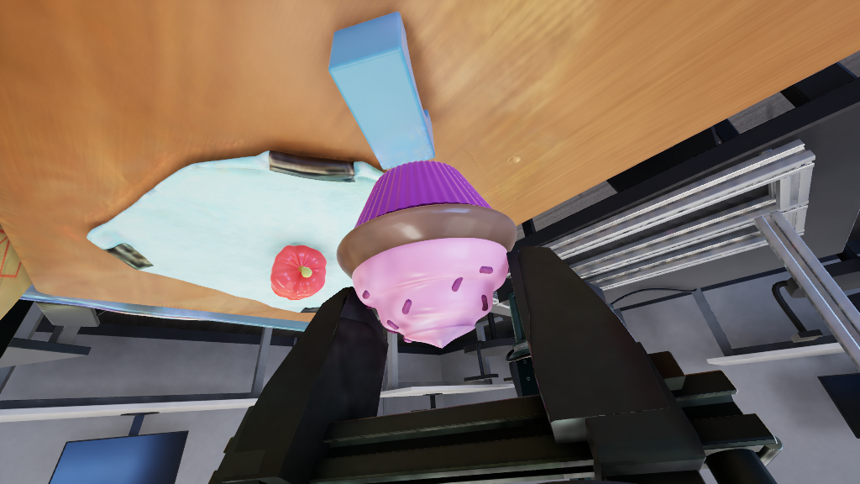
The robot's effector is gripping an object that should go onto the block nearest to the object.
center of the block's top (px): (390, 122)
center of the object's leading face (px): (418, 186)
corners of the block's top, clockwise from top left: (326, 70), (401, 47), (436, 159), (383, 171)
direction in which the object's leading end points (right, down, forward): [-0.14, -0.91, 0.38]
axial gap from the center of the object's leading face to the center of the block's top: 51.7 mm
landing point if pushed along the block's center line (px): (411, 90)
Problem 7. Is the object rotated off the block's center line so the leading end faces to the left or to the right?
left
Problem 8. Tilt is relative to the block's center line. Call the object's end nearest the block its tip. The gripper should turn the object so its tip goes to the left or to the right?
So the tip goes to the right.
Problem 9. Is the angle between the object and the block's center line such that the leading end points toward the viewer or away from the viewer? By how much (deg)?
5.9° toward
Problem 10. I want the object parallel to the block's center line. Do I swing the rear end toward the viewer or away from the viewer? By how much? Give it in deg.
5.9° toward
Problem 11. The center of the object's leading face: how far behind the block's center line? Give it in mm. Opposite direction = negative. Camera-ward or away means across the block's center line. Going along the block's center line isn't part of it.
-15.8
